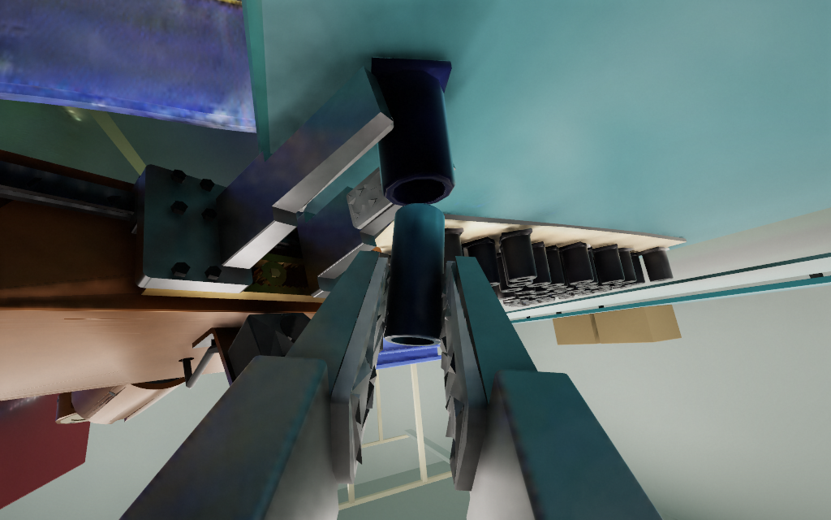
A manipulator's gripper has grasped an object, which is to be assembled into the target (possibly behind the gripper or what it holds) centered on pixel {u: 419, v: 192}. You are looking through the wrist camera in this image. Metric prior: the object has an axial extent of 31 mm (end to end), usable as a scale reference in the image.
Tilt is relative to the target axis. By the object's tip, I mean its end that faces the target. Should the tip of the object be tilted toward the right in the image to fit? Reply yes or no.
no
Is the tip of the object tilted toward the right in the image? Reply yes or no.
yes
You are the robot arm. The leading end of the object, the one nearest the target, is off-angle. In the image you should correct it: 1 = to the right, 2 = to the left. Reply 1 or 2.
2
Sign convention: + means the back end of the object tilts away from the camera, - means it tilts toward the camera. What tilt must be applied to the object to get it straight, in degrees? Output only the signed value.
+11
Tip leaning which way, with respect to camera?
Away from the camera.
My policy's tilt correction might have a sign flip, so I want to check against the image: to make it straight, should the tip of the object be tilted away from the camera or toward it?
The tip should be tilted toward the camera.
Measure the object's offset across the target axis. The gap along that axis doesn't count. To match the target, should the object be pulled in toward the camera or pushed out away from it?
Pushed out
